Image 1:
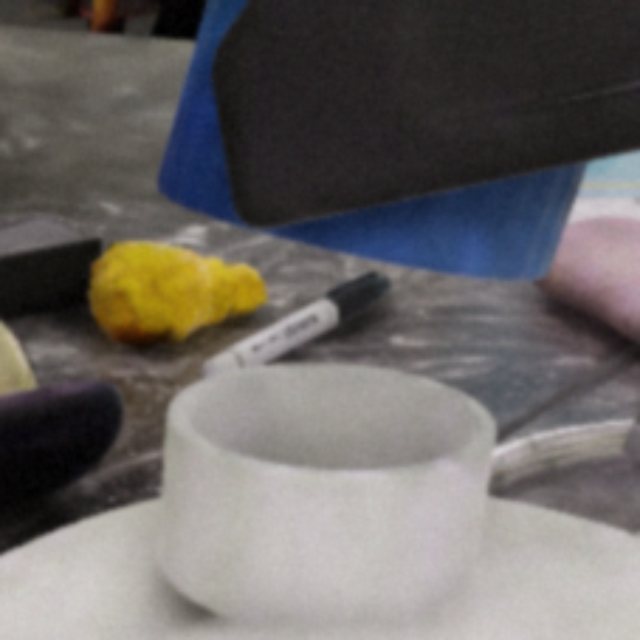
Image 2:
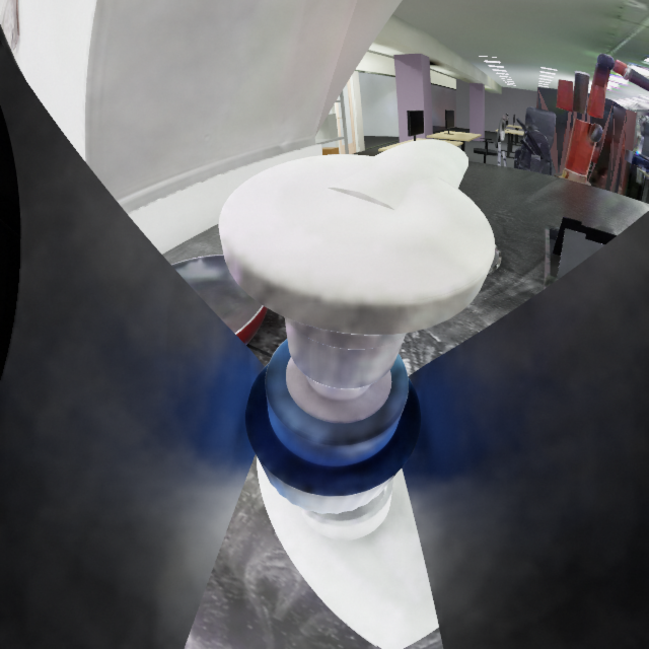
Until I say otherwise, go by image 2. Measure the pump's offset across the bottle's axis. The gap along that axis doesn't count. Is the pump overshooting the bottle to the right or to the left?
left
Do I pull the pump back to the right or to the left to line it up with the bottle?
right
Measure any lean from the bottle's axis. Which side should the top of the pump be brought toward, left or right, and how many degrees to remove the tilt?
Left, 6°
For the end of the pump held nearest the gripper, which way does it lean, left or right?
right
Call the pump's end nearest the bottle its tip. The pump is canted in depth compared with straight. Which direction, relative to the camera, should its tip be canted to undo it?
Toward the camera
